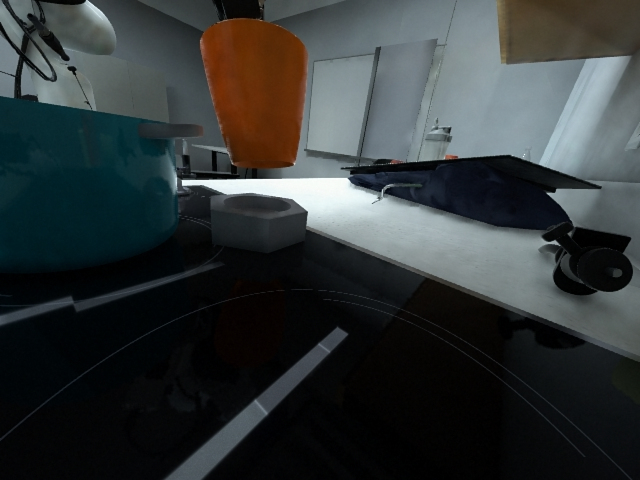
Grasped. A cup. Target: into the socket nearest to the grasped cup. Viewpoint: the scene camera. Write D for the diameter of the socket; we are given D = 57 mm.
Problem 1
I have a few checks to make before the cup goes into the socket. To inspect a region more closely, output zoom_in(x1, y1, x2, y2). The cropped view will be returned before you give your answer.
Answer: zoom_in(110, 0, 380, 270)
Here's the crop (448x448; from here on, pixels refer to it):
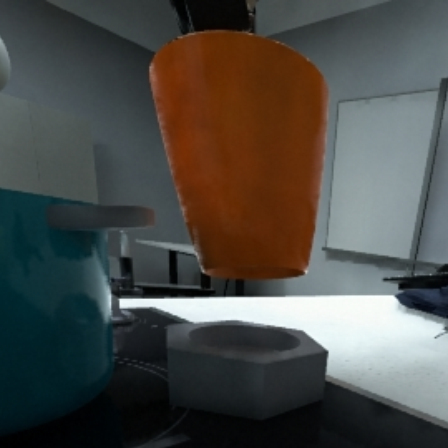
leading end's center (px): [256, 274]
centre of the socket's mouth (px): [246, 337]
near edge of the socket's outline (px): [245, 352]
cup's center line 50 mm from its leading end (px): [248, 163]
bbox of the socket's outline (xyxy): [188, 324, 300, 352]
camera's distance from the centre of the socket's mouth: 21.2 cm
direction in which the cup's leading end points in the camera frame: [0.02, 0.98, 0.19]
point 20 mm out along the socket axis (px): [248, 298]
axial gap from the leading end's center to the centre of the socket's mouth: 33 mm
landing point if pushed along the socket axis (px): [253, 338]
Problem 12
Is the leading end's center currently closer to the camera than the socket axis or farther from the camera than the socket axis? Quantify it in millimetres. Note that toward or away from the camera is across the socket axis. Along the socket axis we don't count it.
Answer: Hard to tell from this view: somewhere between 4 mm closer and 11 mm farther. I'd look again from closer, or from another side.
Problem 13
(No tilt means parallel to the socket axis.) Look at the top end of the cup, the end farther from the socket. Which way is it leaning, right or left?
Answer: Left
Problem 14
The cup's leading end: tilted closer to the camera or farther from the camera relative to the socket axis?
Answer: closer
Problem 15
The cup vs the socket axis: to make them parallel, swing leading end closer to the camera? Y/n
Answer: no
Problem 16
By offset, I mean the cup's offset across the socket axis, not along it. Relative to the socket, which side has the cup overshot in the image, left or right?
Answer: Right
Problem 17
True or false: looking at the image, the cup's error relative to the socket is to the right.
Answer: True
